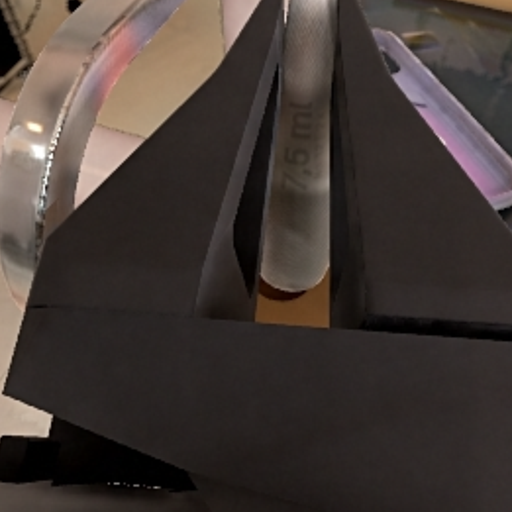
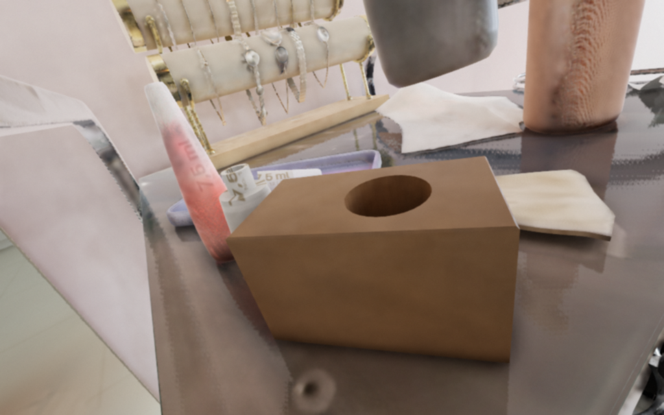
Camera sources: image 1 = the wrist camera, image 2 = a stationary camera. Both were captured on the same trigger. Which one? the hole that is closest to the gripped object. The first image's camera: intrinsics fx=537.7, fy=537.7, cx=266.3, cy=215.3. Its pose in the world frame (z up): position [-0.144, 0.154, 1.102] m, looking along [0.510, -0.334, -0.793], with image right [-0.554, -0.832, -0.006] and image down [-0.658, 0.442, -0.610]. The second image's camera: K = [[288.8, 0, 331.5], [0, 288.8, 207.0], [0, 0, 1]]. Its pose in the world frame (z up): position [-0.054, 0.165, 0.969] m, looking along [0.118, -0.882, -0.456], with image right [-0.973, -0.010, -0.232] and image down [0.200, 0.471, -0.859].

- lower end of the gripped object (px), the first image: [292, 267]
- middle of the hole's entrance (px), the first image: [281, 272]
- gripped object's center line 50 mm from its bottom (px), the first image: [301, 135]
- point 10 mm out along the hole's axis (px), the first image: [281, 257]
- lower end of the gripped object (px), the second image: [440, 73]
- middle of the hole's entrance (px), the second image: [386, 193]
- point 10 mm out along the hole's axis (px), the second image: [380, 160]
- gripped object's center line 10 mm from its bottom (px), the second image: [430, 20]
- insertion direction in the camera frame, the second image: [0.23, 0.86, 0.46]
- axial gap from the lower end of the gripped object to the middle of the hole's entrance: 28.4 mm
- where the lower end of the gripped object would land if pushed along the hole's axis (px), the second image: [447, 193]
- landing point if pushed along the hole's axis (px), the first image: [289, 310]
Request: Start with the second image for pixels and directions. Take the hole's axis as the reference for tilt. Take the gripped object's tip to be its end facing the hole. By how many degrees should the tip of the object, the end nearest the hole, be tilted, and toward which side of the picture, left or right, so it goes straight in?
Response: 7° to the left
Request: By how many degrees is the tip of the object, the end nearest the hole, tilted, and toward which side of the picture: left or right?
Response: 7° to the right
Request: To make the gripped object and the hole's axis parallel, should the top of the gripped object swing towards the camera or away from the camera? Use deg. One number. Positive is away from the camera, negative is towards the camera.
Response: -4
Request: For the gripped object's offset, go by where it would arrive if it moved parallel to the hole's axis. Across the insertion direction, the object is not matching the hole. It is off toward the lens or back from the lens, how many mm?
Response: Toward the lens, 3.8 mm.
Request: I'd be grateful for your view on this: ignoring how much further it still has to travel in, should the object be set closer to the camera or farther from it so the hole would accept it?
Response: farther
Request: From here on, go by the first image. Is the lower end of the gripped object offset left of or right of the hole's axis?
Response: right
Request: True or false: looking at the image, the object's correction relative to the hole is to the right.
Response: False
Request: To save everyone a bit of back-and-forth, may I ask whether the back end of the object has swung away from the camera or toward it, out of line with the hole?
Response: Away
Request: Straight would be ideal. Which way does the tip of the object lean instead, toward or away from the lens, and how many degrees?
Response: Toward the lens, 8°
